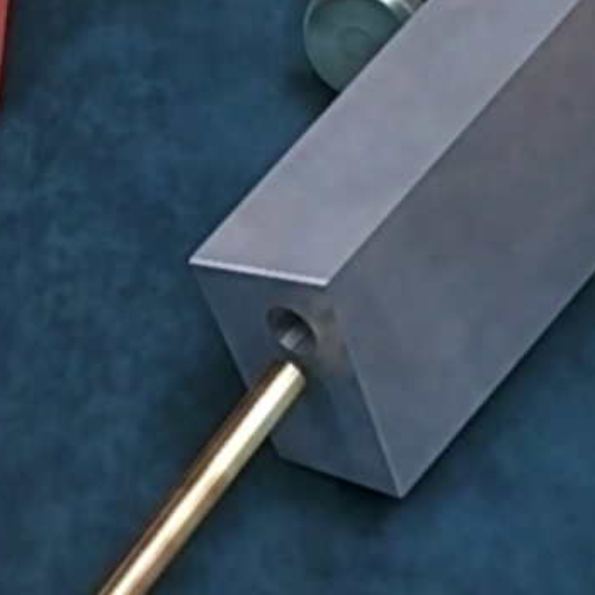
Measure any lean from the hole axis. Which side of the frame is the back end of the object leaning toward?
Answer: Right
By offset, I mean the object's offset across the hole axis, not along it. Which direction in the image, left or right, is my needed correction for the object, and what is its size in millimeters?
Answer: Left, 2.5 mm
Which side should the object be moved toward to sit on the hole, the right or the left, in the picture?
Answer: left
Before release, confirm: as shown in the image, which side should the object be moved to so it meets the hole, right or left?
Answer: Left
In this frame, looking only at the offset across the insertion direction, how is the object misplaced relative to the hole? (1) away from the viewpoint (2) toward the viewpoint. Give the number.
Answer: 1
